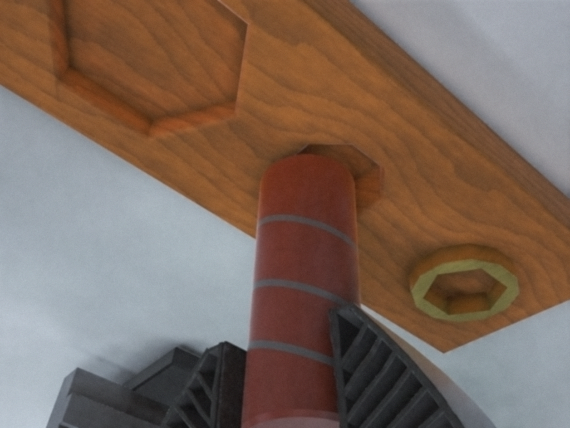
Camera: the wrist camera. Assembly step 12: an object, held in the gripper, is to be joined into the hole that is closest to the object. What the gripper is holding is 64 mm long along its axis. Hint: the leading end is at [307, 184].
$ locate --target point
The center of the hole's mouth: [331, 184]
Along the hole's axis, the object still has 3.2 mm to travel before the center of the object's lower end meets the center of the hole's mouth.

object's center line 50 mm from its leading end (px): [305, 368]
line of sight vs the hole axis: 44 degrees
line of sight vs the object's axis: 48 degrees
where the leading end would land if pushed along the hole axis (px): [308, 175]

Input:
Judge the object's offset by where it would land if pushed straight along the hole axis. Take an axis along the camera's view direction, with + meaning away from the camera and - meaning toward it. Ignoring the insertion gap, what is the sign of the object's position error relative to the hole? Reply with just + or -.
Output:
-

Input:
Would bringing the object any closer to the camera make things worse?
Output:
Yes

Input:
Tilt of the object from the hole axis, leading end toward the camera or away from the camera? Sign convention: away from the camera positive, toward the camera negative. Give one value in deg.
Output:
-4

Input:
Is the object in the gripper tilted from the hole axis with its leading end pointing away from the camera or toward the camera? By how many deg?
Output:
toward, 4 degrees

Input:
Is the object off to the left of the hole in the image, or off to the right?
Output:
It's off to the left.
